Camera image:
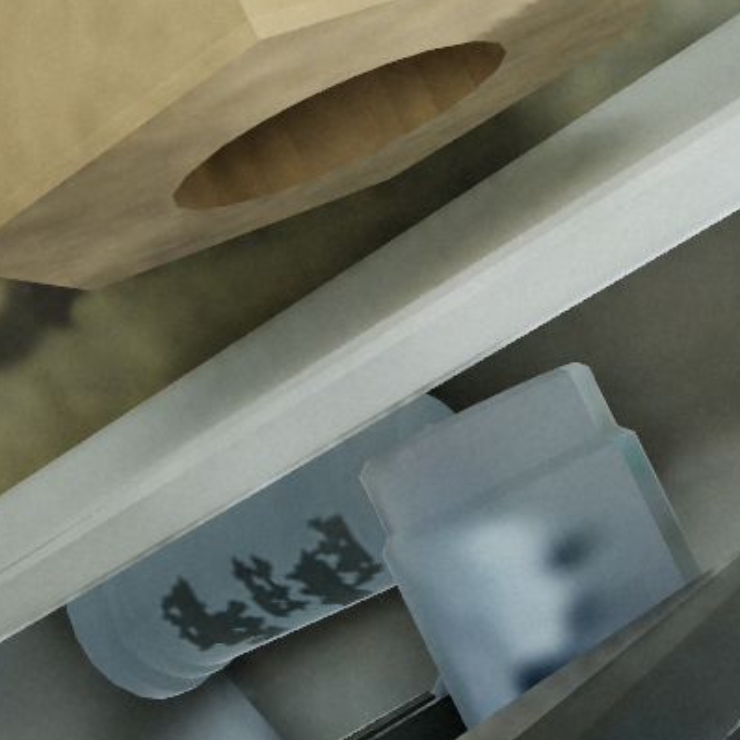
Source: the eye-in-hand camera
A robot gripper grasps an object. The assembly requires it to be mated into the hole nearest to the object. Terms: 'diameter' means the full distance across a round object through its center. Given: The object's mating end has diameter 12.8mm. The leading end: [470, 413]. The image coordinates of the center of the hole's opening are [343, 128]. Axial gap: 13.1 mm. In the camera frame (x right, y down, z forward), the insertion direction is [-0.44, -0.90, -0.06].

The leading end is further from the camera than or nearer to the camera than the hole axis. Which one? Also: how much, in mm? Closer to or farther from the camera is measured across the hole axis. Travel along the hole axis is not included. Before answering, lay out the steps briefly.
Leading end at [470, 413], hole at [343, 128]
Gap along the axis ≈ 13.1 mm
Pushed straight in, it lands at [342, 153]
Its miss has a component of 22.5 px further from the camera
Scale that way ≈ 4.58 px/mm
Offset = 22.5 / 4.58 = 4.9 mm
Answer: 4.9 mm further
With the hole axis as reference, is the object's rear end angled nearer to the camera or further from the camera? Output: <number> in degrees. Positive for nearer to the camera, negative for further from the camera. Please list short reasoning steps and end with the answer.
Leading end at [470, 413]
10 mm back along its center line: [566, 610]
If it were straight, that would be at [566, 608]
The difference has a component of 2.1 px nearer to the camera
At about 3.48 px/mm, that's 2.1 / 3.48 = 0.6 mm
Its rear end leans asin(0.6 / 10) = 3° that way, so its leading end points further from the camera
Answer: +3
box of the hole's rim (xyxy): [173, 41, 504, 209]
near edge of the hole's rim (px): [324, 89]
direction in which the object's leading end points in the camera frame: [-0.44, -0.90, 0.00]
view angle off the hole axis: 78 deg
